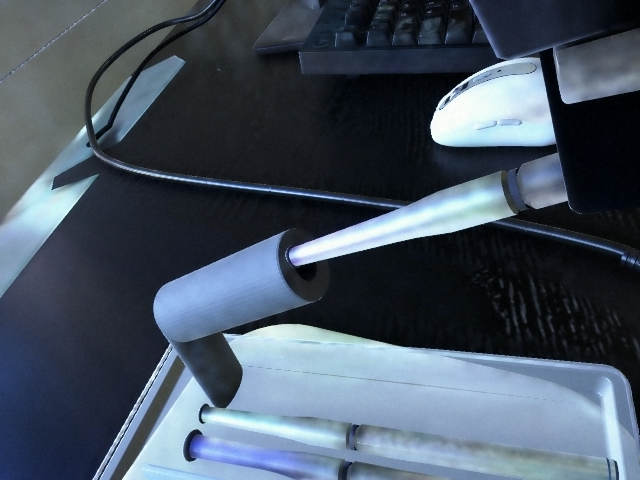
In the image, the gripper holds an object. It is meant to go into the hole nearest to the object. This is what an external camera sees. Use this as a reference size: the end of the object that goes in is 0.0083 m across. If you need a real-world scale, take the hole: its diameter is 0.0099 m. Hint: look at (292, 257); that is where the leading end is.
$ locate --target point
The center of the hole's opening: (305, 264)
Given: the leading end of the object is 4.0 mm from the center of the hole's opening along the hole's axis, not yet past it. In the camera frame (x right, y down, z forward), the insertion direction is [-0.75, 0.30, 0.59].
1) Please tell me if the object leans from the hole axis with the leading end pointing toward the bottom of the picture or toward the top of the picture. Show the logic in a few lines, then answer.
Leading end at (292, 257)
50 mm back along its center line: (469, 204)
If it were straight, that would be at (462, 190)
The difference has a component of 16.4 px toward the bottom of the picture
At about 4.71 px/mm, that's 16.4 / 4.71 = 3.5 mm
Its tail end leans asin(3.5 / 50) = 4° that way, so its leading end points toward the top of the picture
Final answer: Up

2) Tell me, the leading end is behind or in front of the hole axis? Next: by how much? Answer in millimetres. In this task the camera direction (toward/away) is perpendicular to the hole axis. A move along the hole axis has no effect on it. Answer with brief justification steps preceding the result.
Leading end at (292, 257), hole at (305, 264)
Gap along the axis ≈ 4.0 mm
Pushed straight in, it lands at (282, 261)
Its miss has a component of 20.4 px toward the viewer
Scale that way ≈ 2.28 px/mm
Offset = 20.4 / 2.28 = 8.9 mm
Final answer: In front, 8.9 mm

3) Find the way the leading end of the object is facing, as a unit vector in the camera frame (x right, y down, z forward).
[-0.78, 0.24, 0.57]

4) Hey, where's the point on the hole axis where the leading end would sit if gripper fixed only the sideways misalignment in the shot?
(315, 260)
